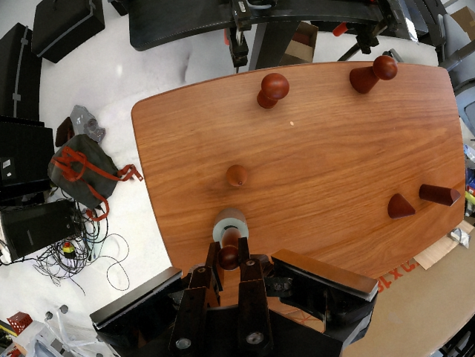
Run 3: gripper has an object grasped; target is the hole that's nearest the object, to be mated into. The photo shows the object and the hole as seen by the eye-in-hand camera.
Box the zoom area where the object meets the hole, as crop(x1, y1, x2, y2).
crop(170, 200, 270, 300)
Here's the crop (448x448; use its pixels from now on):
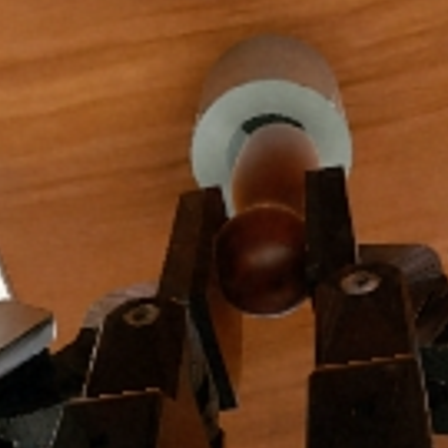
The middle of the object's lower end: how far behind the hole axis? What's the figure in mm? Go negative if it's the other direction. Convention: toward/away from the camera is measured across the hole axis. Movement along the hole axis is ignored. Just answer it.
0
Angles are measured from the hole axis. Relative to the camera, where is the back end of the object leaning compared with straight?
Toward the camera
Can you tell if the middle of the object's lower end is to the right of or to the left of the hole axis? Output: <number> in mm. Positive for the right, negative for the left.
2
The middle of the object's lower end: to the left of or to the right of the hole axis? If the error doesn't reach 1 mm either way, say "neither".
Right
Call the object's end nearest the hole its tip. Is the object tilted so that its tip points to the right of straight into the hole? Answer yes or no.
yes
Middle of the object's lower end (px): (279, 160)
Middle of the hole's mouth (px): (271, 156)
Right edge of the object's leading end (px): (319, 159)
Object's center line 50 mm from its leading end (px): (270, 234)
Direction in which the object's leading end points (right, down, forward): [0.01, 0.01, 1.00]
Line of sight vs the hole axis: 21°
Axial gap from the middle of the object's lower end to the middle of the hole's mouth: 3 mm
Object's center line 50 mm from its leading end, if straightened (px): (283, 264)
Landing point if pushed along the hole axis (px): (279, 156)
